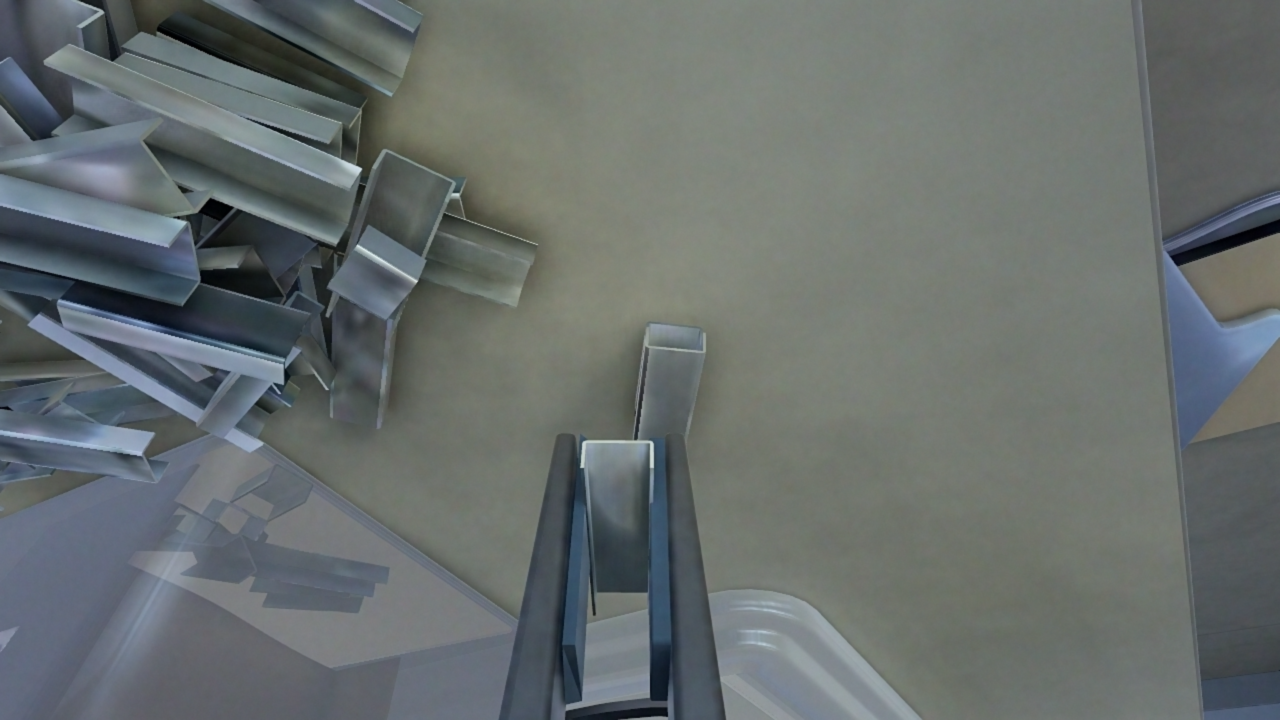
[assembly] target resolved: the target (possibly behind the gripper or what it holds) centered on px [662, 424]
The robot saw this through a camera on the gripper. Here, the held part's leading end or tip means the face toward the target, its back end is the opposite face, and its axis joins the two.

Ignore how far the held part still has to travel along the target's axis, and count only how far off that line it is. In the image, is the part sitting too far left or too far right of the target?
Left
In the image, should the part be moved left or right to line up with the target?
Right
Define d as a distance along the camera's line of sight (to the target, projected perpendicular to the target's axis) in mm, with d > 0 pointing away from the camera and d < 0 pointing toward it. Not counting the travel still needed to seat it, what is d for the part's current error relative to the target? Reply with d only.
-1.6
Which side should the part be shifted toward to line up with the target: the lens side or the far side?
the far side
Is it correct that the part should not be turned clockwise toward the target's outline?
No
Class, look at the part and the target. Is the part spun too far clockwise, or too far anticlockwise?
anticlockwise
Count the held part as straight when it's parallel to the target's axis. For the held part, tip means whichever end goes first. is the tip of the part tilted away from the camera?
yes
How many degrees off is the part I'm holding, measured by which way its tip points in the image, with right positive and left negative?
-3°
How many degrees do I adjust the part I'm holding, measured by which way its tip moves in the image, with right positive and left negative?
3°
